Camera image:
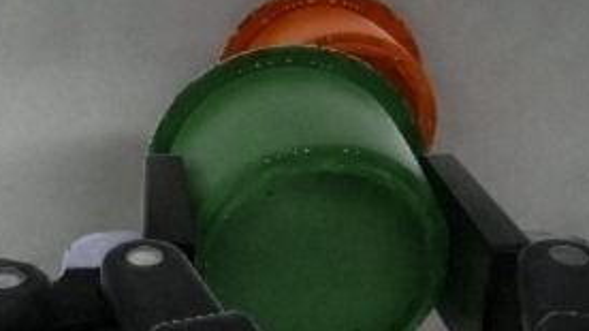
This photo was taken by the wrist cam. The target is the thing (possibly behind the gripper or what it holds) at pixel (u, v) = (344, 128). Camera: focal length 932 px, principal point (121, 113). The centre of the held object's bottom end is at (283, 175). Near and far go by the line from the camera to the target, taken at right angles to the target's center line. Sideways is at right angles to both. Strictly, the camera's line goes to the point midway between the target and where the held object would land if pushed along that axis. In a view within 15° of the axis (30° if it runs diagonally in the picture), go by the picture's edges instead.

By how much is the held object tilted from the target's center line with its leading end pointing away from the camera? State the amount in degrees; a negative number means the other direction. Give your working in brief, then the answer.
If it were straight, the held object would be seen about 22° from end-on
It's seen about 27° from end-on
Its tail end leans 27 - 22 = 5° farther from the camera, so its leading end points closer to the camera
Answer: -5
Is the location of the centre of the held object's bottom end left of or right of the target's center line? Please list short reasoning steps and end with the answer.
Leading end at (283, 175), target at (344, 128)
Gap along the axis ≈ 18.5 mm
Pushed straight on, it lands at (271, 144)
Its miss has a component of 72.1 px left
Scale that way ≈ 4.71 px/mm
Offset = 72.1 / 4.71 = 15.3 mm
Answer: Left
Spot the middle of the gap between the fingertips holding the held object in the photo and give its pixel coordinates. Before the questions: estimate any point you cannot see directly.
(293, 198)
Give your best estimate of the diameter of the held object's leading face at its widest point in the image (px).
281 px
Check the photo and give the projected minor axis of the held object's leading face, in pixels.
249 px
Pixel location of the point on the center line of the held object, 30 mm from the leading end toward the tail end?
(310, 252)
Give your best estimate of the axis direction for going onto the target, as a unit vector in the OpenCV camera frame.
[0.03, -0.29, 0.96]
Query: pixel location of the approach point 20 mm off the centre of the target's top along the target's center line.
(365, 160)
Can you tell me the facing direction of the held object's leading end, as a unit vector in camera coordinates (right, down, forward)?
[0.01, -0.37, 0.93]
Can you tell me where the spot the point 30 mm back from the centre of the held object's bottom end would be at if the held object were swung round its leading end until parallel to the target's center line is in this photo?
(308, 240)
